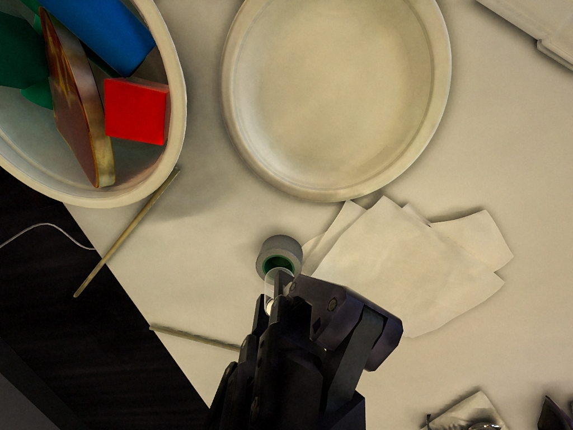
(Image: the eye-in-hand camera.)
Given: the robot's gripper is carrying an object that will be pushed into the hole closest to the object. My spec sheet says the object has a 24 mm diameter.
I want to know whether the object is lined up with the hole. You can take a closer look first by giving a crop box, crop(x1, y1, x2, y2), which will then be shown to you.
crop(230, 210, 330, 310)
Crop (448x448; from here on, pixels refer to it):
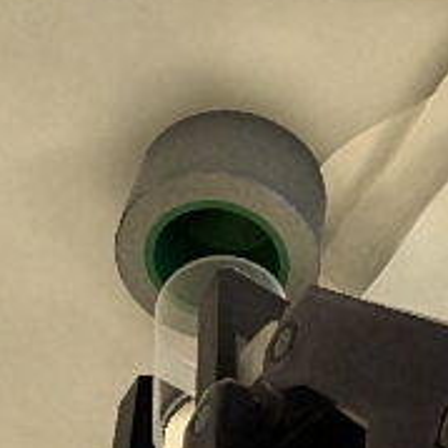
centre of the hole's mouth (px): (216, 261)
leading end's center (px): (221, 315)
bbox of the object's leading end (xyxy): [154, 255, 288, 372]
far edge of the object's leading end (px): (210, 371)
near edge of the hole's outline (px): (227, 209)
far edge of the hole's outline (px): (205, 310)
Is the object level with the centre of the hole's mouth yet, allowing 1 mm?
no
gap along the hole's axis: 21.6 mm
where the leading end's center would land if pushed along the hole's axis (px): (236, 242)
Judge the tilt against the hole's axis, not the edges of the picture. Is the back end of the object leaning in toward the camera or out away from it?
toward
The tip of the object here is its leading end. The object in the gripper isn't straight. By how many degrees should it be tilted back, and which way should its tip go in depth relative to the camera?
9°, tip toward the camera
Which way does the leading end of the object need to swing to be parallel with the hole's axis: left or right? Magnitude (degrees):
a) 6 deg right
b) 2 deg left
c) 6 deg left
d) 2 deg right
a
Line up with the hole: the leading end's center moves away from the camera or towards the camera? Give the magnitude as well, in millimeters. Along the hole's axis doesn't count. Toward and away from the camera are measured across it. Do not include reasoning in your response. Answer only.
away, 5.5 mm
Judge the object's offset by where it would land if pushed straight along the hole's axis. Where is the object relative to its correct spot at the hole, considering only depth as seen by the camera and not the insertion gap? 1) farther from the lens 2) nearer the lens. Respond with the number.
2
